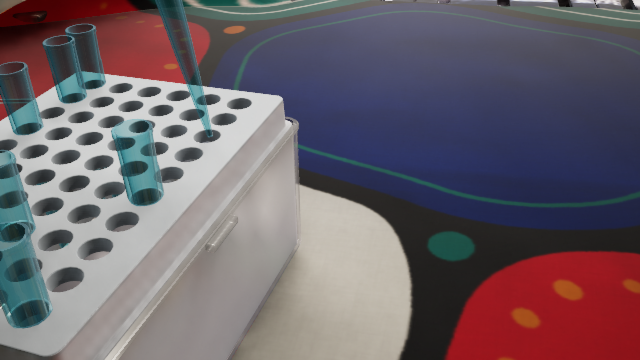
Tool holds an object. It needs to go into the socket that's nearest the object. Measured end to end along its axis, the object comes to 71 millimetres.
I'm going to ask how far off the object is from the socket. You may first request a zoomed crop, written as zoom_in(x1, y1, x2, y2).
zoom_in(170, 10, 320, 160)
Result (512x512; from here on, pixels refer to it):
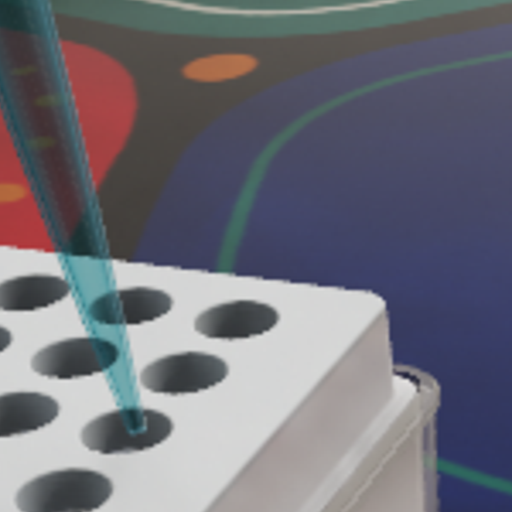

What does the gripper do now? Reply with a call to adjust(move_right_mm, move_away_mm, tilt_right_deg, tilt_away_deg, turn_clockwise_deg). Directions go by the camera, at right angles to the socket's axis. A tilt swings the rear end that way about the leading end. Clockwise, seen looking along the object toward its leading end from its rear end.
adjust(-0.9, 2.2, 9, -12, 0)

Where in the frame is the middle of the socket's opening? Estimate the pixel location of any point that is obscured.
(125, 430)

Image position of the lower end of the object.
(137, 431)

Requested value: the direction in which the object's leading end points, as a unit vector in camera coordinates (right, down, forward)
[0.22, 0.90, 0.37]

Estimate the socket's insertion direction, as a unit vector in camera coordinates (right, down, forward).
[0.04, 0.84, 0.54]

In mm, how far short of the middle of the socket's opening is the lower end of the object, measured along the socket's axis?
0.9 mm

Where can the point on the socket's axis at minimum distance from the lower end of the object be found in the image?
(124, 420)

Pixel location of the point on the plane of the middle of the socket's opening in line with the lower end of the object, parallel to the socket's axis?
(139, 441)
